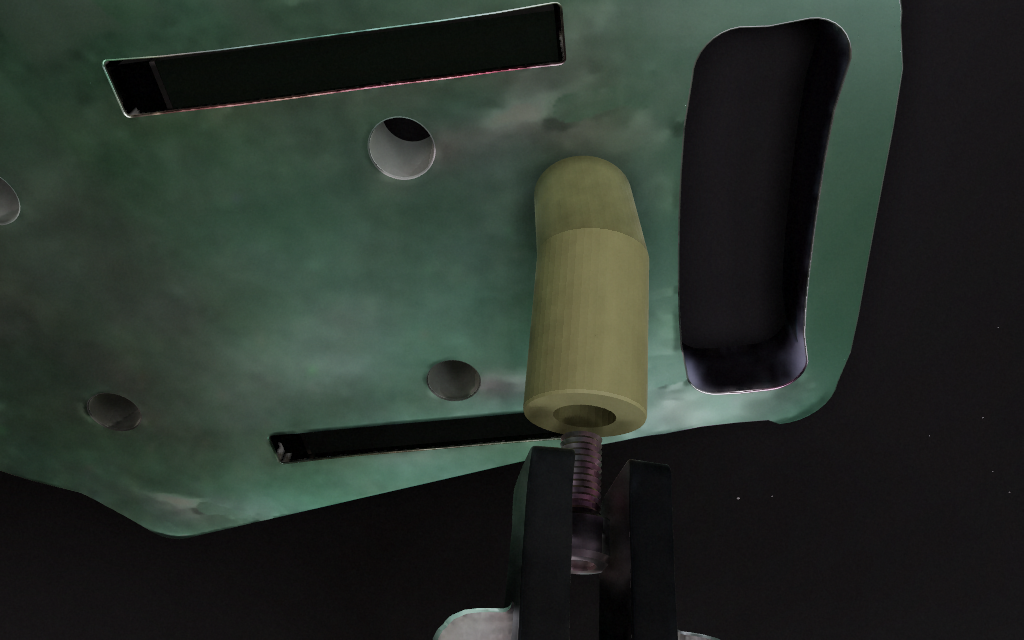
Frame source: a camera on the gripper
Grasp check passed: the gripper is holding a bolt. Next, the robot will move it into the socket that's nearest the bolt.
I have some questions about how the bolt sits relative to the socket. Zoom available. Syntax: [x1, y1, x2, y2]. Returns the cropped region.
[460, 360, 690, 590]
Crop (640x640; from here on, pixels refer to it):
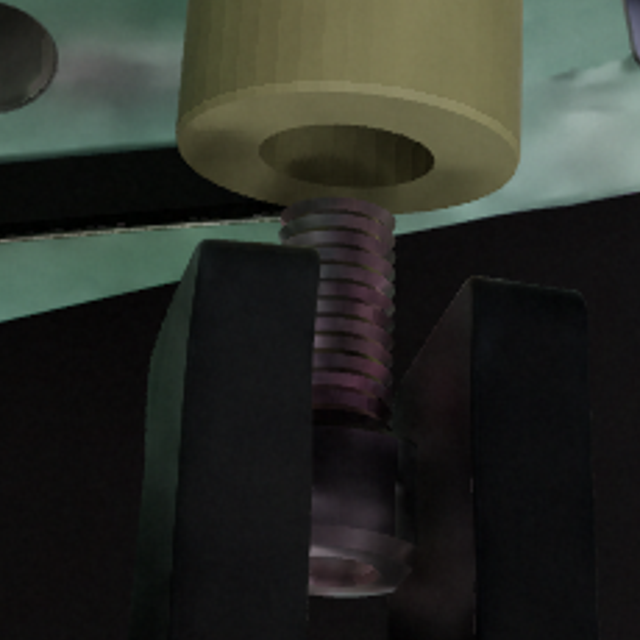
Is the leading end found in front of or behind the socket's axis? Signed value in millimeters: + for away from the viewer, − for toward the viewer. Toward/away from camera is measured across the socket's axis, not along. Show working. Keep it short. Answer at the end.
Leading end at (337, 221), socket at (346, 157)
Gap along the axis ≈ 3.3 mm
Pushed straight in, it lands at (340, 175)
Its miss has a component of 18.9 px away from the viewer
Scale that way ≈ 5.23 px/mm
Offset = 18.9 / 5.23 = 3.6 mm
=> 3.6
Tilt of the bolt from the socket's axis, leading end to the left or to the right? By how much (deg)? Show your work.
Leading end at (337, 221)
20 mm back along its center line: (327, 514)
If it were straight, that would be at (321, 521)
The difference has a component of 5.0 px to the right
At about 15.89 px/mm, that's 5.0 / 15.89 = 0.3 mm
Its back end leans asin(0.3 / 20) = 1° that way, so its leading end points to the left
=> 1° left
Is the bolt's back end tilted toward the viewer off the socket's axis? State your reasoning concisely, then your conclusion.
Leading end at (337, 221)
20 mm back along its center line: (327, 514)
If it were straight, that would be at (321, 521)
The difference has a component of 6.0 px toward the viewer
At about 3.32 px/mm, that's 6.0 / 3.32 = 1.8 mm
Its back end leans asin(1.8 / 20) = 5° that way, so its leading end points away from the viewer
=> yes
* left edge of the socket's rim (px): (258, 151)
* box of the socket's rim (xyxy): [258, 124, 435, 188]
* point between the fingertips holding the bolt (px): (350, 315)
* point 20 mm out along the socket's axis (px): (330, 456)
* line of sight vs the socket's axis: 69°
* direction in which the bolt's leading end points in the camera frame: [0.08, -0.84, 0.54]
